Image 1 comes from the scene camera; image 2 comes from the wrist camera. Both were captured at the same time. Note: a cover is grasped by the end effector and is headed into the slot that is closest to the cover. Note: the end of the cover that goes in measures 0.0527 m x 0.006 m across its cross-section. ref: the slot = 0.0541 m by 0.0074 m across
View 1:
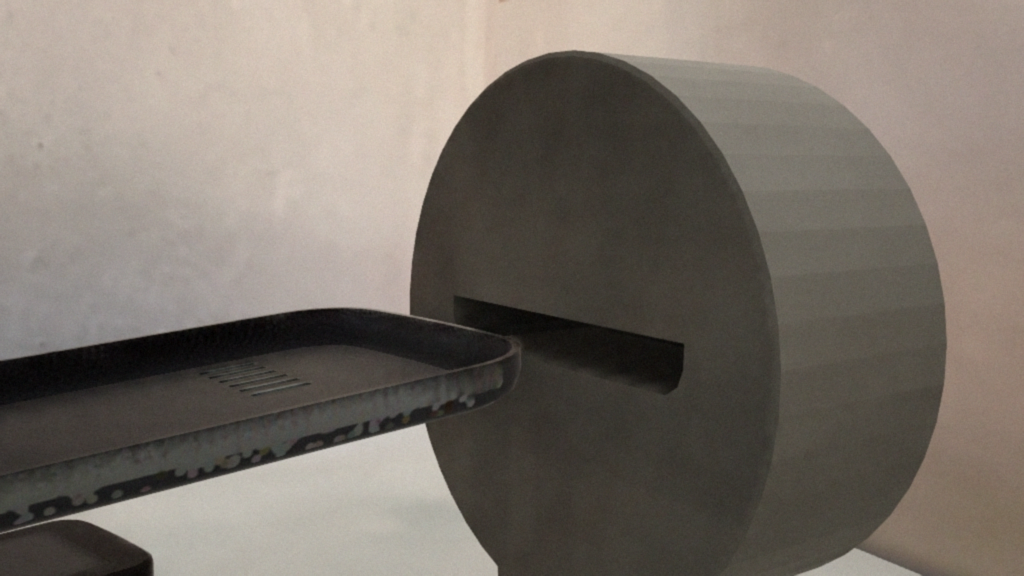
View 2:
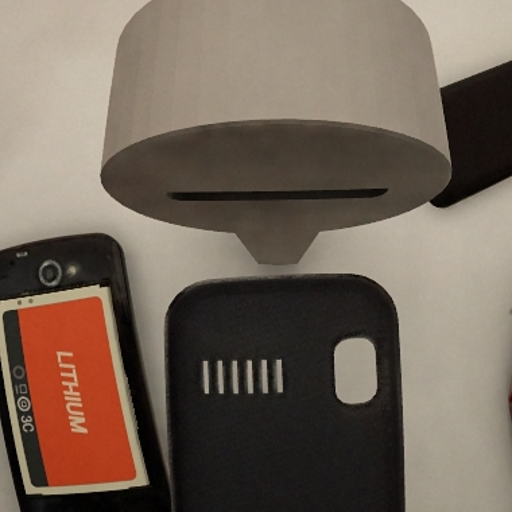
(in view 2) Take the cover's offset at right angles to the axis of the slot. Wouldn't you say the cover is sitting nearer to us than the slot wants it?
Yes
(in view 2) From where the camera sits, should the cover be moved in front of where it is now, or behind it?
behind
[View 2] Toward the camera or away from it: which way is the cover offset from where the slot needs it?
Toward
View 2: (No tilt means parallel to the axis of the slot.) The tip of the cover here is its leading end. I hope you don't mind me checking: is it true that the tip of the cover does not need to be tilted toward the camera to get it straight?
Yes
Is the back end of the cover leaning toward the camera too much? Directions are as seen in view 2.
No
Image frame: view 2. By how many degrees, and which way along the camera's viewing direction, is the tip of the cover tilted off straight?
5° toward the camera
